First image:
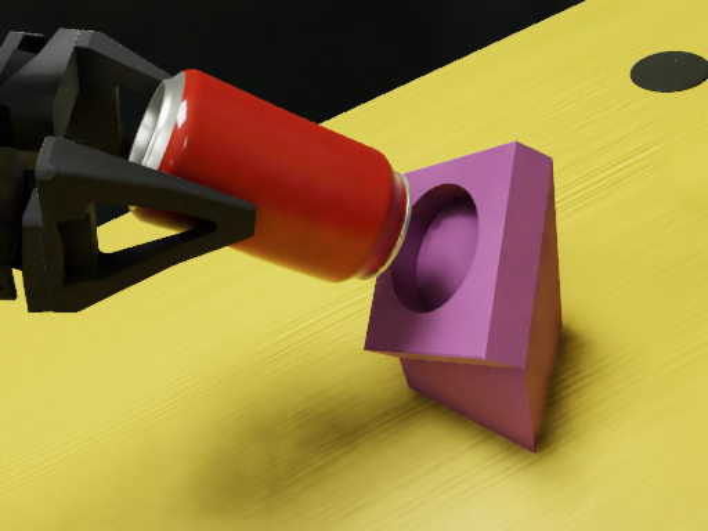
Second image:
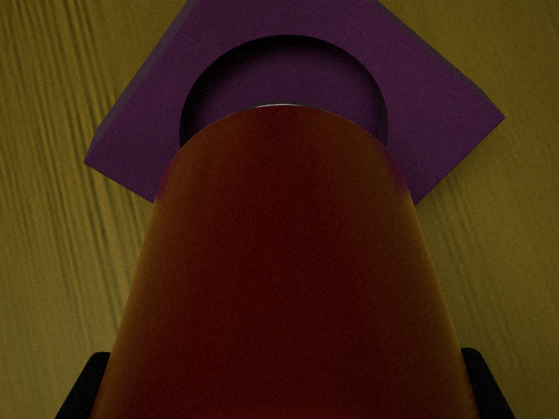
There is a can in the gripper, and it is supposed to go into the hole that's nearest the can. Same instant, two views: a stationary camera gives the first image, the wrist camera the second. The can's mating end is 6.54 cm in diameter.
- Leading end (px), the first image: (379,226)
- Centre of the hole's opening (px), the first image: (431,247)
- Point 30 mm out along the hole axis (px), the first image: (382,231)
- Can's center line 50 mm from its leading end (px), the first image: (286,190)
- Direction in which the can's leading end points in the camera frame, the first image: [0.84, 0.29, 0.45]
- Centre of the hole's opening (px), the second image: (284,137)
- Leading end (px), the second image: (281,188)
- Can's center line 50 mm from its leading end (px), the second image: (282,309)
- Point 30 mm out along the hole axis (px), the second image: (292,185)
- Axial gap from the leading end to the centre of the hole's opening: 30.8 mm
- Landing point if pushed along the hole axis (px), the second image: (274,139)
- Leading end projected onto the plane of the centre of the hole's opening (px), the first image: (429,243)
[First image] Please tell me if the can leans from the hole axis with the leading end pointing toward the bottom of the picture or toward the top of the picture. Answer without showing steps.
Down
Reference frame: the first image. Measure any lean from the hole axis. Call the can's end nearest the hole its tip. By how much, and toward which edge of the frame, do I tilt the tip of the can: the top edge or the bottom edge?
2° toward the top edge
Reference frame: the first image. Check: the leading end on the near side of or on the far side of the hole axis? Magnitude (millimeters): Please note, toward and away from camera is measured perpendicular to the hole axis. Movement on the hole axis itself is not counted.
Far side, 2.8 mm
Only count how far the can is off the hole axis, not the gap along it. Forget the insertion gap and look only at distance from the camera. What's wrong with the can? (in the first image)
Too far from the camera.
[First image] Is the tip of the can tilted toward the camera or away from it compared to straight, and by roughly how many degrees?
Toward the camera, 4°
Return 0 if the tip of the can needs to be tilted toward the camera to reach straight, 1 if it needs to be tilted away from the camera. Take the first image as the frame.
1
